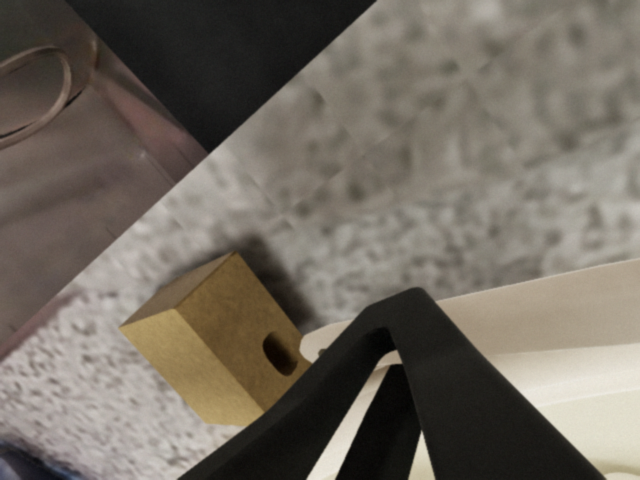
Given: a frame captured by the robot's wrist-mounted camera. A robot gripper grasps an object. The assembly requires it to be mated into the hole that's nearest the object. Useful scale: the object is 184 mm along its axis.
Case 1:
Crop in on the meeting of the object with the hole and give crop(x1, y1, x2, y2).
crop(210, 280, 350, 420)
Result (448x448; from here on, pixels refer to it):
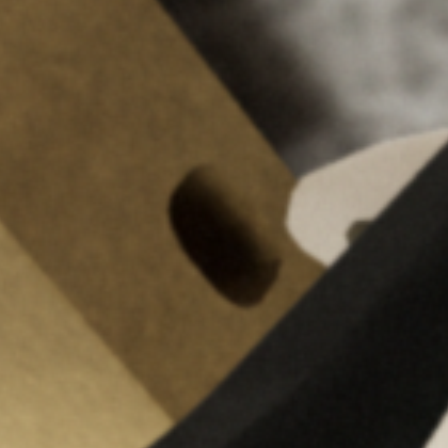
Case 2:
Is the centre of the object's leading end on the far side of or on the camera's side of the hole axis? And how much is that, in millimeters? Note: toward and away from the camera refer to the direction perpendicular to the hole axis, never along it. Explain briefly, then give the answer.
Leading end at [304, 227], hole at [226, 235]
Gap along the axis ≈ 16.8 mm
Pushed straight in, it lands at [186, 243]
Its miss has a component of 41.0 px towards the camera
Scale that way ≈ 8.43 px/mm
Offset = 41.0 / 8.43 = 4.9 mm
So: 4.9 mm to the camera's side
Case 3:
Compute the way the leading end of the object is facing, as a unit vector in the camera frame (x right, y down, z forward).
[-0.70, 0.28, 0.66]
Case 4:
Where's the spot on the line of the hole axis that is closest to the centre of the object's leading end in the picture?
[344, 219]
